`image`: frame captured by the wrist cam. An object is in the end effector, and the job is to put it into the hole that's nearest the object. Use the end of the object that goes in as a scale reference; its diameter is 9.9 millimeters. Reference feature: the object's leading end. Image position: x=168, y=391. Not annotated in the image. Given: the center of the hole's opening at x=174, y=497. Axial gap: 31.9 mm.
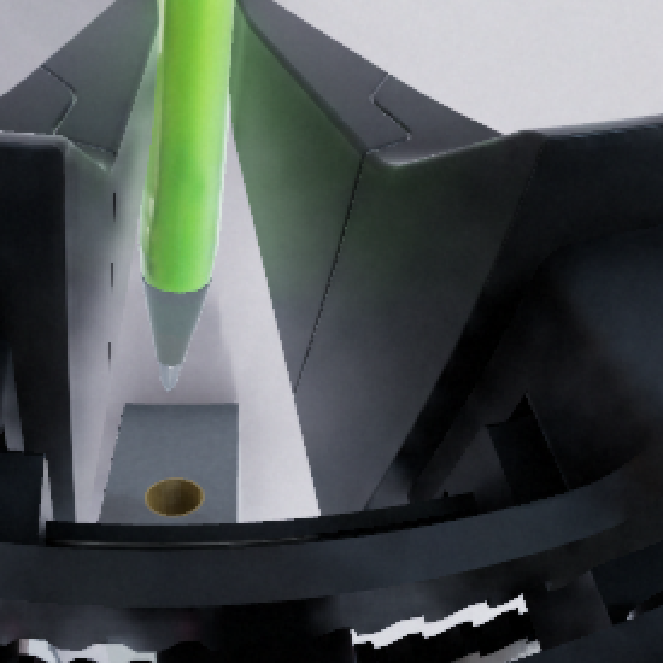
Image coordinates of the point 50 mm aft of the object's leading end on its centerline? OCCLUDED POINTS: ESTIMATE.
x=185, y=142
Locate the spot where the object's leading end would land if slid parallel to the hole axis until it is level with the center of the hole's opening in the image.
x=178, y=505
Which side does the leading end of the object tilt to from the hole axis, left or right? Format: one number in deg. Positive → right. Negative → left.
-6
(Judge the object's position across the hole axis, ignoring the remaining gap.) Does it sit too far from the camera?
No.
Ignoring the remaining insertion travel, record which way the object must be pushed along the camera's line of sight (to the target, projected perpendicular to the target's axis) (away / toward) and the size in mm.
Away, 2.6 mm
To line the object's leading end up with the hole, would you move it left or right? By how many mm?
Left, 0.6 mm
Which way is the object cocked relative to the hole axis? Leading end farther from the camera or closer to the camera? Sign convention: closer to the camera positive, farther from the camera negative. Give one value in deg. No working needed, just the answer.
-2
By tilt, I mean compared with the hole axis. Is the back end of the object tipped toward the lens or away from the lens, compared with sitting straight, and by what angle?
Toward the lens, 2°
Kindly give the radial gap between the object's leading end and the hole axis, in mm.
2.6 mm
